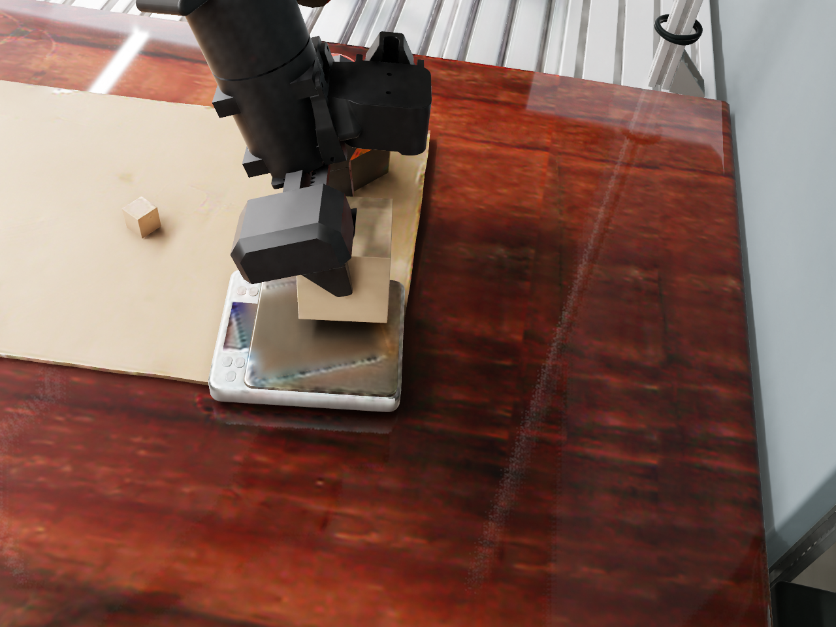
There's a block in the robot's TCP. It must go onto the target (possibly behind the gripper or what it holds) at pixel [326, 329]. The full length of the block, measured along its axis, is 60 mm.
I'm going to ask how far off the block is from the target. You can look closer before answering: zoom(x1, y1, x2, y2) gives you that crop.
zoom(180, 160, 490, 470)
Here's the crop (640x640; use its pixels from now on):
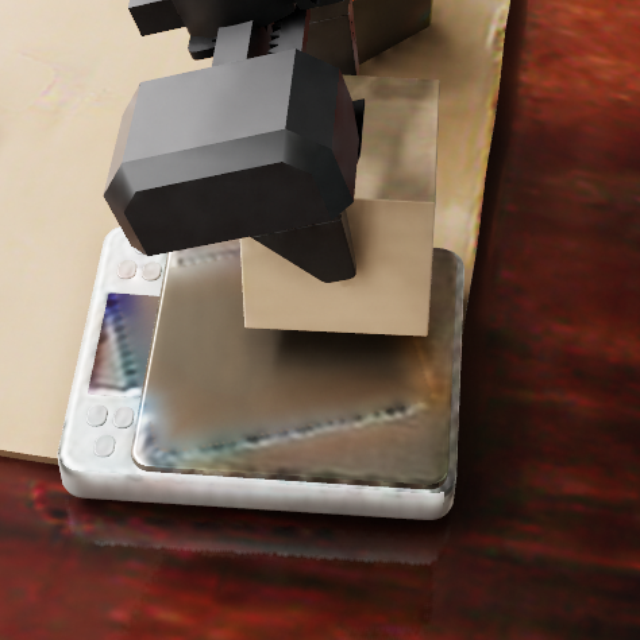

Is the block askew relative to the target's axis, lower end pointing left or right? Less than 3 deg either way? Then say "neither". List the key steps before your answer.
Lower end at [342, 268]
10 mm back along its center line: [342, 247]
If it were straight, that would be at [342, 249]
The difference has a component of 0.5 px left
At about 3.02 px/mm, that's 0.5 / 3.02 = 0.2 mm
Its back end leans asin(0.2 / 10) = 1° that way, so its lower end points right
Answer: neither

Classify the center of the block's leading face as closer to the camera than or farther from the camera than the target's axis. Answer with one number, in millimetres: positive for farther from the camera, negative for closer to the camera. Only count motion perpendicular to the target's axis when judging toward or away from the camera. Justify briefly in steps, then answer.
Lower end at [342, 268], target at [303, 349]
Gap along the axis ≈ 10.5 mm
Pushed straight on, it lands at [341, 288]
Its miss has a component of 61.1 px farther from the camera
Scale that way ≈ 2.3 px/mm
Offset = 61.1 / 2.3 = 26.6 mm
Answer: 26.6

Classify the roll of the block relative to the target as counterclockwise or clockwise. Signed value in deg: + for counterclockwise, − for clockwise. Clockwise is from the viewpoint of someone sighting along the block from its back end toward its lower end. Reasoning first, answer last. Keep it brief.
Across its lower end, its midline runs from [253, 264] to [430, 273]
Matched to the target, that would run from [253, 263] to [430, 273]
So it's rolled about 1° counterclockwise
Answer: 1

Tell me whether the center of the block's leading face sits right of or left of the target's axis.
Right

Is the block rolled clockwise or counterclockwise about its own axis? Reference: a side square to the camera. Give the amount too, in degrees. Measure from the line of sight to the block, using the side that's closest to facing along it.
Clockwise, 3 deg

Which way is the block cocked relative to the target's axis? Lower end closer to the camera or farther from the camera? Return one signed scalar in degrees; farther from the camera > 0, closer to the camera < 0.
-4

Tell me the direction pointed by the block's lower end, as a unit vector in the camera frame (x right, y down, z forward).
[-0.07, 0.69, 0.72]

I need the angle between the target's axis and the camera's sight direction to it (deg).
38 deg

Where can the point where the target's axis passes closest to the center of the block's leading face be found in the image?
[303, 329]
